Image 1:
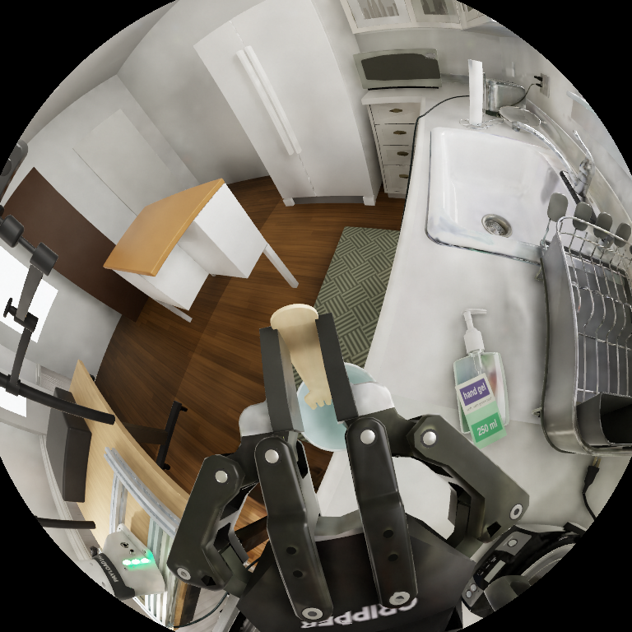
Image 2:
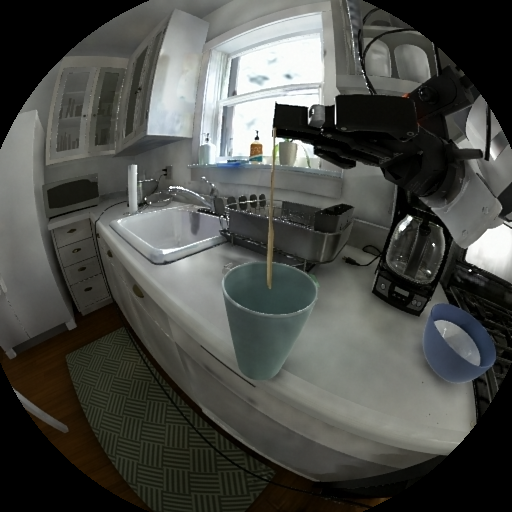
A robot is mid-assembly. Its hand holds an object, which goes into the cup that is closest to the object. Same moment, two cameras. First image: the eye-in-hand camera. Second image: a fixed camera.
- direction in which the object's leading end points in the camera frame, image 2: [-0.04, 0.98, 0.20]
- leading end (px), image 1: (325, 405)
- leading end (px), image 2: (268, 283)
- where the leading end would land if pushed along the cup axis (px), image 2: (268, 288)
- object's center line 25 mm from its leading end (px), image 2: (270, 254)
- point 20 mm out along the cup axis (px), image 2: (273, 263)
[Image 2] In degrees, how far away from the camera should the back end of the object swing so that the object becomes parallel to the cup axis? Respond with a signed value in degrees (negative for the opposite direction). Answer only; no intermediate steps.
-13
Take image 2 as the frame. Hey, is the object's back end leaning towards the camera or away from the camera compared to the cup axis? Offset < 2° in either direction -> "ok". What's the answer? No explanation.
away
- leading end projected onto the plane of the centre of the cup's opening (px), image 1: (326, 406)
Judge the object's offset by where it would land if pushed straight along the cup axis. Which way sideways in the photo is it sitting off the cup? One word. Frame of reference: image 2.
left
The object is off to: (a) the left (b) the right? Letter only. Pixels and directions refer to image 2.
a
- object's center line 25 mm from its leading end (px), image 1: (323, 400)
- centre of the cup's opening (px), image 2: (270, 283)
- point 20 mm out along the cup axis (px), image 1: (330, 404)
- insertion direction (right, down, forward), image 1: [0.32, 0.44, 0.84]
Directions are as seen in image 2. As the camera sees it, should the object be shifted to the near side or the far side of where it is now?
the far side
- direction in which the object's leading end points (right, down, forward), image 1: [0.11, 0.54, 0.84]
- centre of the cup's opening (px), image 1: (336, 406)
